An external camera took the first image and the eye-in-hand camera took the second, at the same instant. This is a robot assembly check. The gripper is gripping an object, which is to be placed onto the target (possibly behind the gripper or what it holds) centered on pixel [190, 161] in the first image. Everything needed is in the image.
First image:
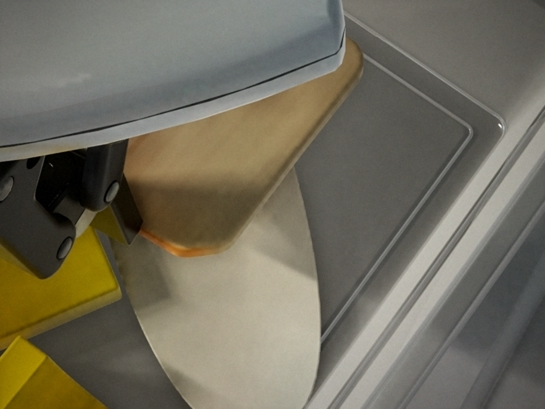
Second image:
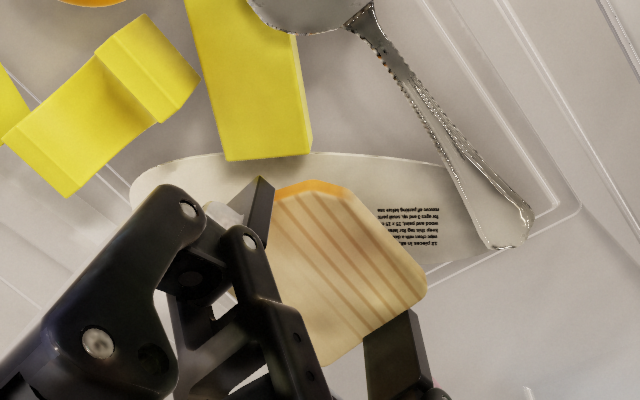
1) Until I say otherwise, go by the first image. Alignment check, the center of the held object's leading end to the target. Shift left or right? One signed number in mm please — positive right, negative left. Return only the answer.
-3.2
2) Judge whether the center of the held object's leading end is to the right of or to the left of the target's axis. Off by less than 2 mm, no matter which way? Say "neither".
right
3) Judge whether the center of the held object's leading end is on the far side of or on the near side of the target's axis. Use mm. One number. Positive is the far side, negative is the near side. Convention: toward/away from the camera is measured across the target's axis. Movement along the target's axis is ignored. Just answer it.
+3.9
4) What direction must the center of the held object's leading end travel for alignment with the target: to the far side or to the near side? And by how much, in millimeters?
near side, 3.9 mm
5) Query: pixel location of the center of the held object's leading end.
(196,109)
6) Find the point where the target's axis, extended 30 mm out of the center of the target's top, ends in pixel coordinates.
(186,125)
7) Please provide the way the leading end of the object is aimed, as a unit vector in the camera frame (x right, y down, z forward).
[0.00, 0.31, 0.95]
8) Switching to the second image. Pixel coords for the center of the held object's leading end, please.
(316,267)
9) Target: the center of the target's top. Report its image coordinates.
(315,212)
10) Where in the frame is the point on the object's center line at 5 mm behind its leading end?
(315,276)
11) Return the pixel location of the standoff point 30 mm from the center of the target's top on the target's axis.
(307,258)
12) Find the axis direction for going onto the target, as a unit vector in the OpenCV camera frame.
[0.09, -0.53, 0.84]
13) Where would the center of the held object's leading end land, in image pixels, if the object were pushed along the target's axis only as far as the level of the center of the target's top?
(323,220)
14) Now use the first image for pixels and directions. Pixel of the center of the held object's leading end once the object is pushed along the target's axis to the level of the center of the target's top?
(200,146)
